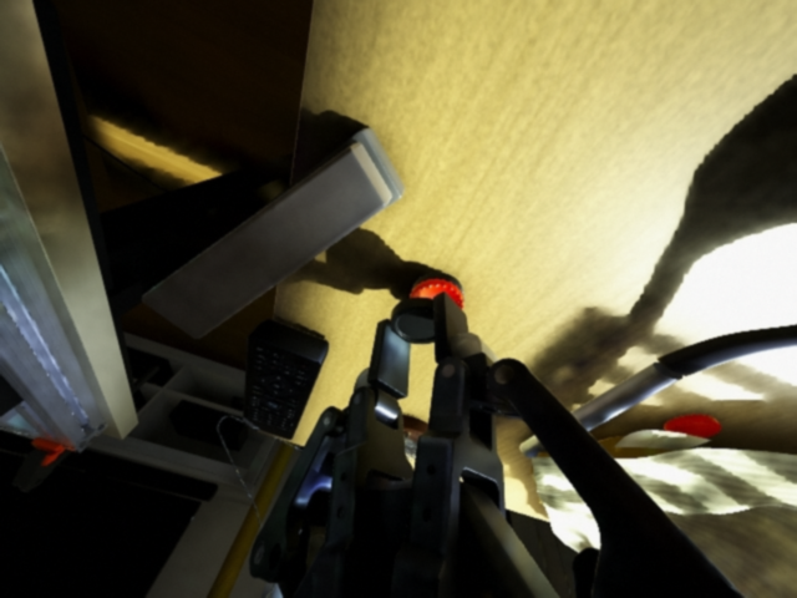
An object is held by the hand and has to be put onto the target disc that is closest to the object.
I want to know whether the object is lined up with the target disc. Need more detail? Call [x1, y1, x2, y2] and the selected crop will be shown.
[350, 250, 490, 390]
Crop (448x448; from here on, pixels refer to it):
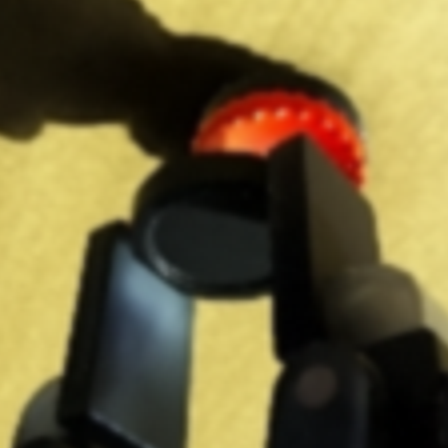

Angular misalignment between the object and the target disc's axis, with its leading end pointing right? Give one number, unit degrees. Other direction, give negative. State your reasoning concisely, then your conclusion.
Leading end at [226, 215]
10 mm back along its center line: [225, 263]
If it were straight, that would be at [222, 257]
The difference has a component of 3.8 px right
At about 6.31 px/mm, that's 3.8 / 6.31 = 0.6 mm
Its rear end leans asin(0.6 / 10) = 3° that way, so its leading end points left
Final answer: -3

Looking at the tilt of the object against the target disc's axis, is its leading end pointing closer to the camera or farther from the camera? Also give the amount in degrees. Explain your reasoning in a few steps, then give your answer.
Leading end at [226, 215]
10 mm back along its center line: [225, 263]
If it were straight, that would be at [222, 257]
The difference has a component of 6.0 px farther from the camera
At about 4.47 px/mm, that's 6.0 / 4.47 = 1.3 mm
Its rear end leans asin(1.3 / 10) = 7° that way, so its leading end points closer to the camera
Final answer: 7° closer

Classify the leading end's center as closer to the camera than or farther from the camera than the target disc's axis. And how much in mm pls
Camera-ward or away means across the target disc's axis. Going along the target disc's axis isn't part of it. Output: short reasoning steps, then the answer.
Leading end at [226, 215], target disc at [275, 181]
Gap along the axis ≈ 13.5 mm
Pushed straight on, it lands at [230, 165]
Its miss has a component of 12.8 px closer to the camera
Scale that way ≈ 4.27 px/mm
Offset = 12.8 / 4.27 = 3.0 mm
Final answer: 3.0 mm closer

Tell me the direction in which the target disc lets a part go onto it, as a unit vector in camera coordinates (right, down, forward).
[0.13, -0.61, 0.78]

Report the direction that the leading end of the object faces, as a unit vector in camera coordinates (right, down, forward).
[0.07, -0.71, 0.70]
